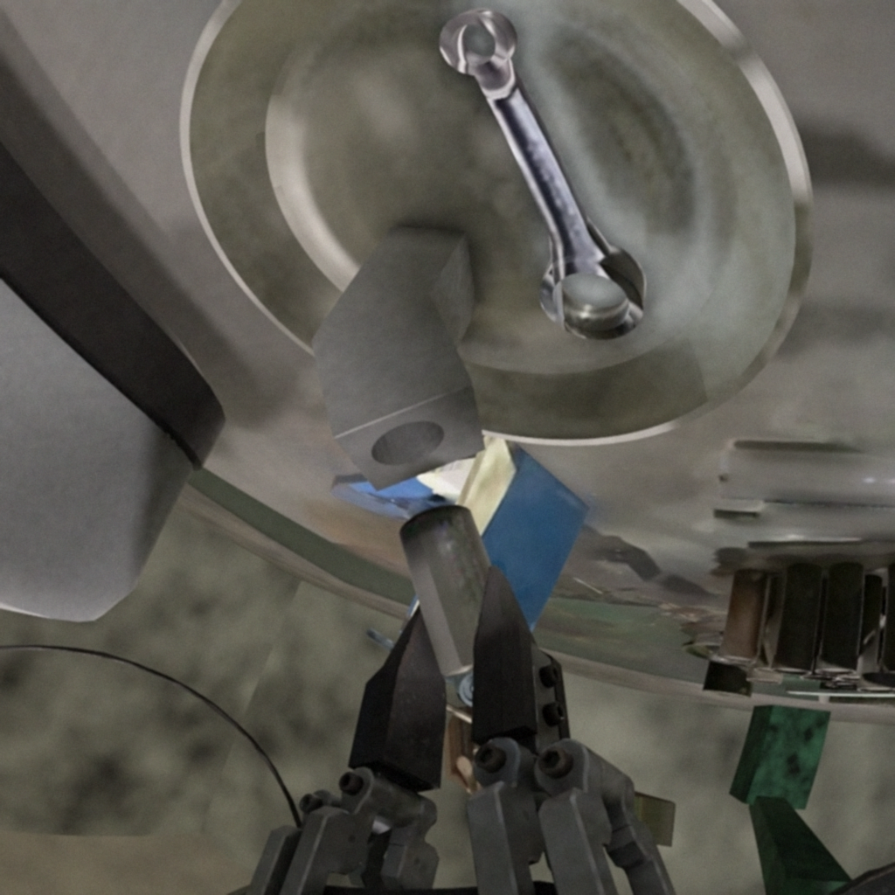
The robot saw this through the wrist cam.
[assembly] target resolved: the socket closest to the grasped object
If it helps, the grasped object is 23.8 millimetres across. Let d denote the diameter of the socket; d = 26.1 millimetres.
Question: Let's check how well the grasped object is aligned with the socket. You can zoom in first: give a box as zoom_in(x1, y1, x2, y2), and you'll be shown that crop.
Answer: zoom_in(220, 380, 580, 740)
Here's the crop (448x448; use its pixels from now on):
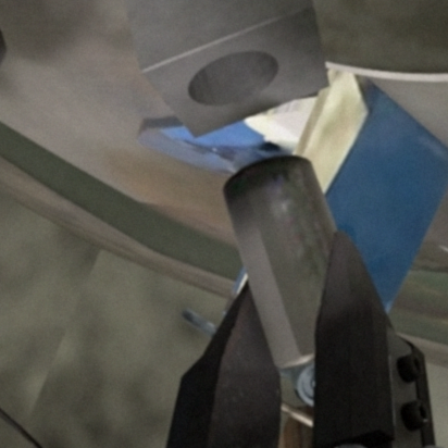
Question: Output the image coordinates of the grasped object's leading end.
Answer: (266, 176)
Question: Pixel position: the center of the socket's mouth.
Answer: (233, 79)
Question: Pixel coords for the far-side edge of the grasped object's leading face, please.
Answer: (273, 193)
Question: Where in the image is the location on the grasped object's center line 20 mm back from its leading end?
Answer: (291, 248)
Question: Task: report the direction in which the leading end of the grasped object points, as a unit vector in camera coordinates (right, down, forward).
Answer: [-0.30, -0.79, 0.54]
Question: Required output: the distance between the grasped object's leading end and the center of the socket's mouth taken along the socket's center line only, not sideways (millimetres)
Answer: 30.1 mm
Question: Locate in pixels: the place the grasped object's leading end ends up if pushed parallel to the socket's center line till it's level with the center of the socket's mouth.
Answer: (232, 79)
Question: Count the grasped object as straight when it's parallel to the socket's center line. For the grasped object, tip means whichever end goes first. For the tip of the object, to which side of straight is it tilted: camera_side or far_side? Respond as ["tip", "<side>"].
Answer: ["tip", "far_side"]
